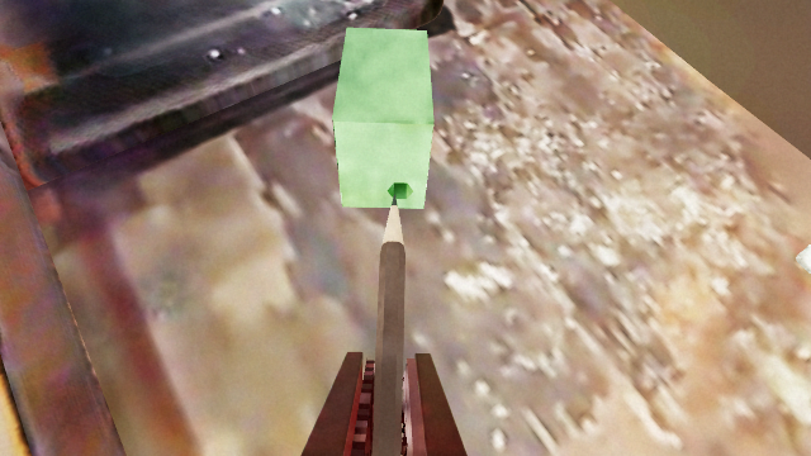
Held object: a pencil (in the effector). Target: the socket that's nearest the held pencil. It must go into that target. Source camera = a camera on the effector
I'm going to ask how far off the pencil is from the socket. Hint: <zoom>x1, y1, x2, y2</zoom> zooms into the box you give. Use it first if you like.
<zoom>320, 140, 470, 290</zoom>
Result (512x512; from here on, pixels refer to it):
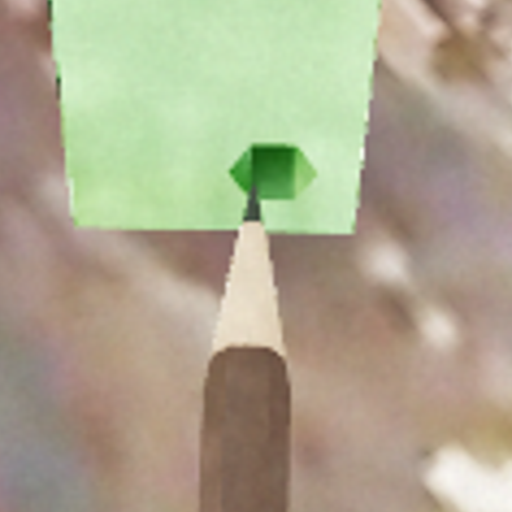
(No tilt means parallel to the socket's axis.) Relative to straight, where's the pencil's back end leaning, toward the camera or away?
It's leaning away from the camera.
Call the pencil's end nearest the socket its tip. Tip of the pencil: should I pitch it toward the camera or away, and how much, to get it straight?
Away, 15°
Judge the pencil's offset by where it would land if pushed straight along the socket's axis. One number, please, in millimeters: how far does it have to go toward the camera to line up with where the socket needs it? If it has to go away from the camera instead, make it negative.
-1.8 mm
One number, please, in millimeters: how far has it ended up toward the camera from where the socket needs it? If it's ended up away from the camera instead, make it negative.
+1.8 mm
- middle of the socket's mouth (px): (273, 172)
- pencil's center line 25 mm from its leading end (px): (244, 461)
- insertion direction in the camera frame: [-0.01, -0.78, 0.62]
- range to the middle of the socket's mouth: 13.1 cm
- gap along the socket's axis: 3.3 mm
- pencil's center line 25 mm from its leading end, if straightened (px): (250, 425)
